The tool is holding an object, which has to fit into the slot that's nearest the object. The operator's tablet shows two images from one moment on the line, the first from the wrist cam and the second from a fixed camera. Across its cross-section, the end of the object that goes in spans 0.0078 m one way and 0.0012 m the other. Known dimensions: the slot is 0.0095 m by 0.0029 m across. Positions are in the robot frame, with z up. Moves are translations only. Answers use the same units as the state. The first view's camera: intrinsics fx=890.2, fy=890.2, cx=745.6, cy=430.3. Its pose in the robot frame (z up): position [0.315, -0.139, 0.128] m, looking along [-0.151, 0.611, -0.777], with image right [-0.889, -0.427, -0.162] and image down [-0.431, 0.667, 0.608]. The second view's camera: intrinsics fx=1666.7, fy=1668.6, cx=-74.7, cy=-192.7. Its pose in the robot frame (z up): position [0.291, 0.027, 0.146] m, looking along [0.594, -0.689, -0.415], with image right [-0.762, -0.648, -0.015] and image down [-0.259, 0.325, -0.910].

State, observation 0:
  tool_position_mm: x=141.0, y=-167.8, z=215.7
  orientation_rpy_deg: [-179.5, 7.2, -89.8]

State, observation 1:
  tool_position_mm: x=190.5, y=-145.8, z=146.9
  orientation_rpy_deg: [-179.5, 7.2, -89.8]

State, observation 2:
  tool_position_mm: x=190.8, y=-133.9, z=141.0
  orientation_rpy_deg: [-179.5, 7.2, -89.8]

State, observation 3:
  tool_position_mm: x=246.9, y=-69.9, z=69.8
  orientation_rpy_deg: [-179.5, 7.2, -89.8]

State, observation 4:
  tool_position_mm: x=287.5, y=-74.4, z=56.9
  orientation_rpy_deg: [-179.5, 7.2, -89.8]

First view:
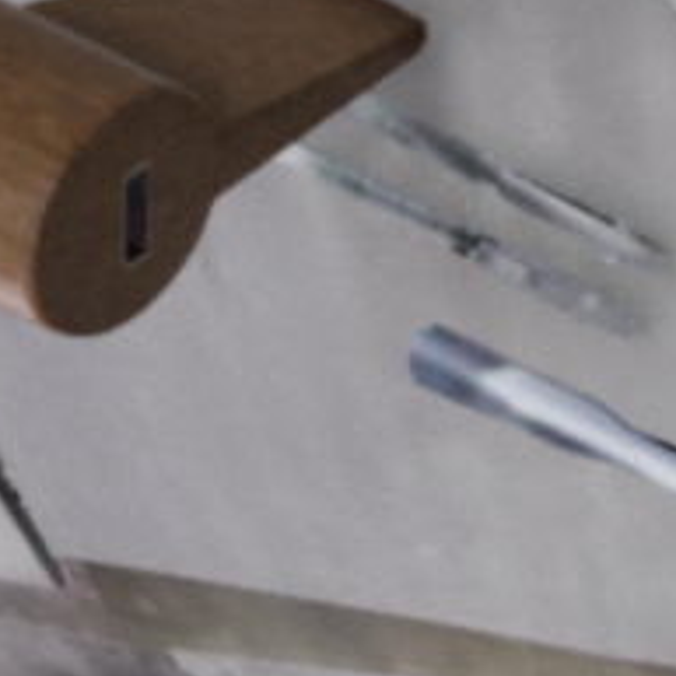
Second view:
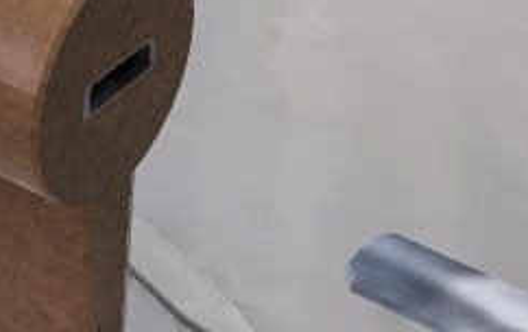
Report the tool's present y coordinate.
-74.4 mm

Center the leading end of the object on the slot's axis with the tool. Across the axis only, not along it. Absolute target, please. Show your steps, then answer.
Now at x=287.5, y=-74.4, z=56.9
Move by x=0.0, y=-3.9, z=3.8
x: 287.5 + 0.0 = 287.5
y: -74.4 - 3.9 = -78.3
z: 56.9 + 3.8 = 60.7
Final answer: x=287.5, y=-78.3, z=60.7

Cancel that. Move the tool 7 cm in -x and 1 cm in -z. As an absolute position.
x=217.5, y=-74.4, z=46.9

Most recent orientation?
[-179.5, 7.2, -89.8]
